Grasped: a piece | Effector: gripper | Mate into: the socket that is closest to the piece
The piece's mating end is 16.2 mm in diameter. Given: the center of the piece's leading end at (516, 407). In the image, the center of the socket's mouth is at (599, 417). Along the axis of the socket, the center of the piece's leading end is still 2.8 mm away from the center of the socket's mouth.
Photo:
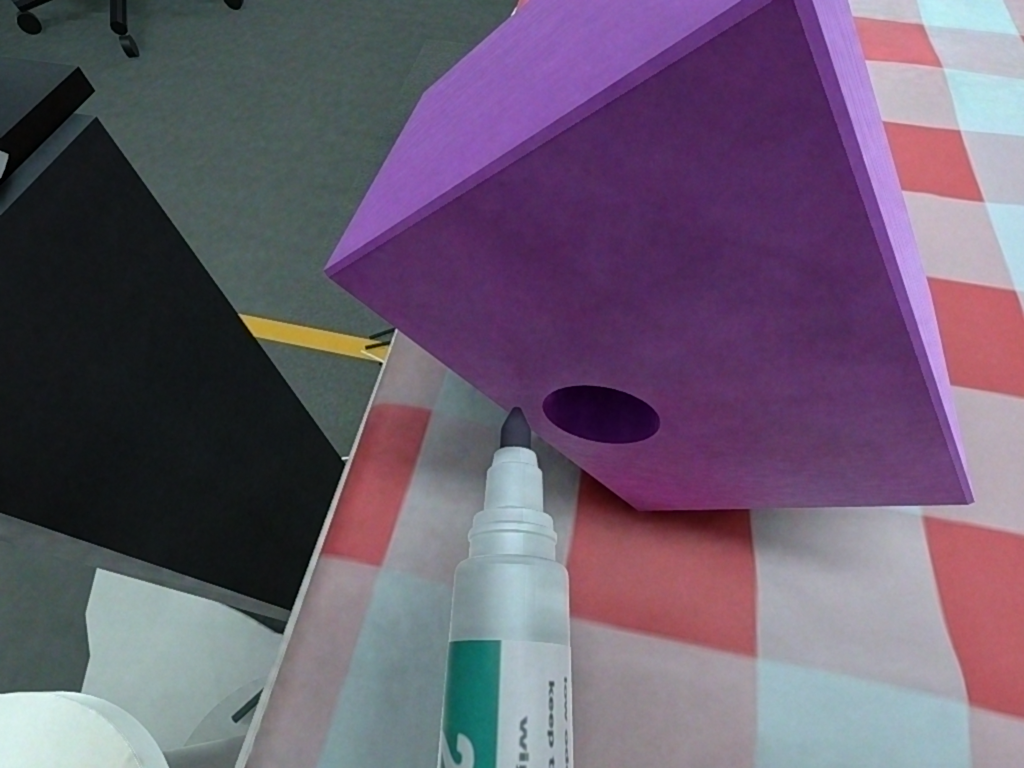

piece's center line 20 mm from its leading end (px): (513, 525)
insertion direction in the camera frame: [0.24, -0.84, 0.49]
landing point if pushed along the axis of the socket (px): (520, 393)
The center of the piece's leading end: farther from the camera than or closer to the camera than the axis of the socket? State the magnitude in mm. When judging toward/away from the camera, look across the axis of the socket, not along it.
1.9 mm closer
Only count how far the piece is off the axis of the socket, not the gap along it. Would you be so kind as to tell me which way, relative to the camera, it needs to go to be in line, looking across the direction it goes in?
Away from the camera
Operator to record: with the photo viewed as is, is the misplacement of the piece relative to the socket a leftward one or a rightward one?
Leftward
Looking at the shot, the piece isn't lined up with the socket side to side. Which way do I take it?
Right
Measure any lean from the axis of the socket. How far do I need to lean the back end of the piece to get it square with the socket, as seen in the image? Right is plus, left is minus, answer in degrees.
-12°
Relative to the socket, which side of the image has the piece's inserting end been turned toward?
Left
